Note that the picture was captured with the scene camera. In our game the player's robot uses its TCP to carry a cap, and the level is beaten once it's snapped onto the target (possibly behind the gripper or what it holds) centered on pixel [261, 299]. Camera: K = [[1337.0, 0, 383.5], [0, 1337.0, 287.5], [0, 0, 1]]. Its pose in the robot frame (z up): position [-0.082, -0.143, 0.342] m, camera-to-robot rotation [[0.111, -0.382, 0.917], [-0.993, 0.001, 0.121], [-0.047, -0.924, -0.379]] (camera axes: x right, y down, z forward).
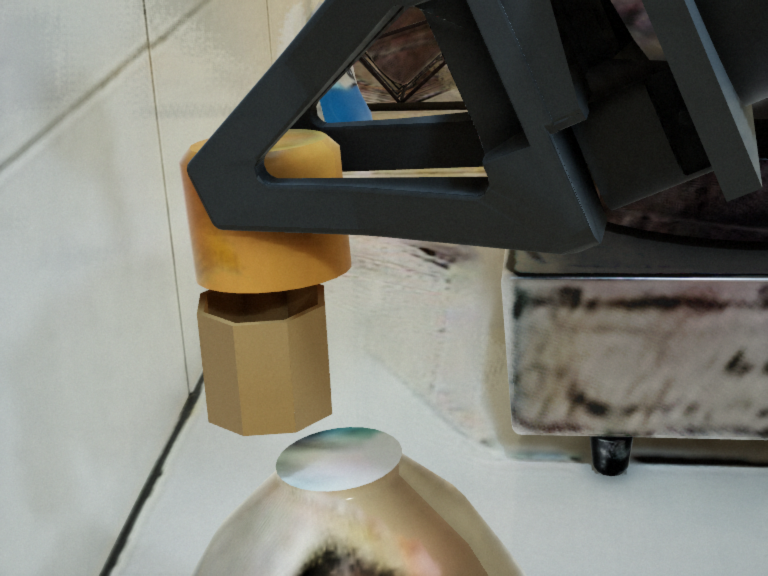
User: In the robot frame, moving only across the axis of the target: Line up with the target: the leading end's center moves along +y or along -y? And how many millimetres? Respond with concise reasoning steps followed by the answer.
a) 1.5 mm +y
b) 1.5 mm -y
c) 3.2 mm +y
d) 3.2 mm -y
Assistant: Move right ≈ -3.1 mm, along [0.22, -0.98, 0.00]
Move farther from the camera ≈ -6.9 mm, along [0.98, 0.22, 0.00]
y: -3.1 × -0.98 + -6.9 × 0.22 = 1.5 mm
=> a
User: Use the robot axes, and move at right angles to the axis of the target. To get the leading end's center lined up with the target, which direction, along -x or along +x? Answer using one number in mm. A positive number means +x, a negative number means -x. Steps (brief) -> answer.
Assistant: Move right ≈ -3.1 mm, along [0.22, -0.98, 0.00]
Move farther from the camera ≈ -6.9 mm, along [0.98, 0.22, 0.00]
x: -3.1 × 0.22 + -6.9 × 0.98 = -7.4 mm
=> -7.4
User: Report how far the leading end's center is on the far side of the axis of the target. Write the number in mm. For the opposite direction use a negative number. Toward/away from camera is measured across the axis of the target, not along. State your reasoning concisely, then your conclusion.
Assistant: Leading end at (273,270), target at (261,299)
Gap along the axis ≈ 3.4 mm
Pushed straight on, it lands at (275,285)
Its miss has a component of 12.2 px farther from the camera
Scale that way ≈ 1.76 px/mm
Offset = 12.2 / 1.76 = 6.9 mm
=> 6.9
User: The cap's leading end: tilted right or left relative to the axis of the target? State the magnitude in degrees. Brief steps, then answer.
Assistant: Leading end at (273,270)
10 mm back along its center line: (269,225)
If it were straight, that would be at (270,227)
The difference has a component of 0.7 px left
At about 4.71 px/mm, that's 0.7 / 4.71 = 0.1 mm
Its top leans asin(0.1 / 10) = 1° that way, so its leading end points right
=> Right, 1°
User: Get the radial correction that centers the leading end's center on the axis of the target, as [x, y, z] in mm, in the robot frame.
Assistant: [-7.4, 1.5, 0.0]
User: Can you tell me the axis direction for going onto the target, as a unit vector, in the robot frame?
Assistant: [0.00, 0.00, -1.00]
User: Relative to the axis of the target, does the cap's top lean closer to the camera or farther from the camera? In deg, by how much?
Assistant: Farther, 6°
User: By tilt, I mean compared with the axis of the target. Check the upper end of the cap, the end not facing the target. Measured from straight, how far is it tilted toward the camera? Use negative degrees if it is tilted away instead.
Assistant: -6°
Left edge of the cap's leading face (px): (194,278)
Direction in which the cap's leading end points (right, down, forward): [0.07, 0.96, 0.28]
